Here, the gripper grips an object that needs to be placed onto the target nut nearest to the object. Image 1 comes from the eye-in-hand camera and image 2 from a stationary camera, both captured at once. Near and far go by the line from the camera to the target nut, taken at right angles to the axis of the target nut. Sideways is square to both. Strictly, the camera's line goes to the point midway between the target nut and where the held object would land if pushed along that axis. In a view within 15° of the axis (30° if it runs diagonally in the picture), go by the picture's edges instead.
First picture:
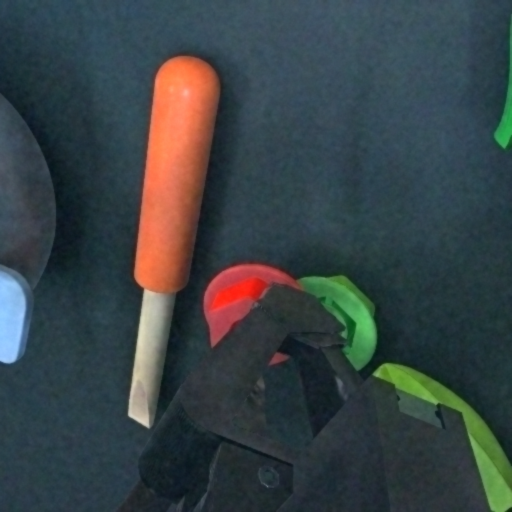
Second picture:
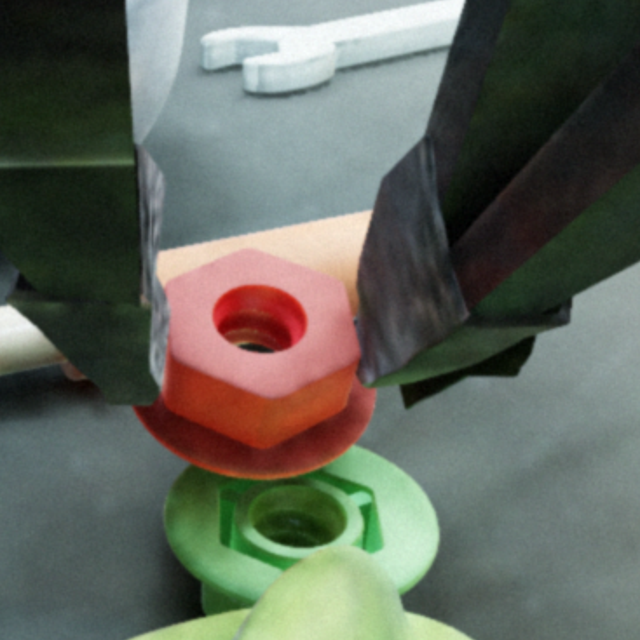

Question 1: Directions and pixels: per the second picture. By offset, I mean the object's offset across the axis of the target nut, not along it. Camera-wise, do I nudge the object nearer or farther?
nearer
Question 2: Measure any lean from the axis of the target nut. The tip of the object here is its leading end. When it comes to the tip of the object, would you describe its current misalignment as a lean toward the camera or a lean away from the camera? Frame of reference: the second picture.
Away
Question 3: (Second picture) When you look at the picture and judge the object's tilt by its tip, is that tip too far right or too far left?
The tip is too far left.
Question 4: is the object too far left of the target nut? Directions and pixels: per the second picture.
yes
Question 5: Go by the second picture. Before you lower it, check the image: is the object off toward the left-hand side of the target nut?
Yes
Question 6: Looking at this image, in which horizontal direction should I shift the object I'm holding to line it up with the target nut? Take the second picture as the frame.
To the right.
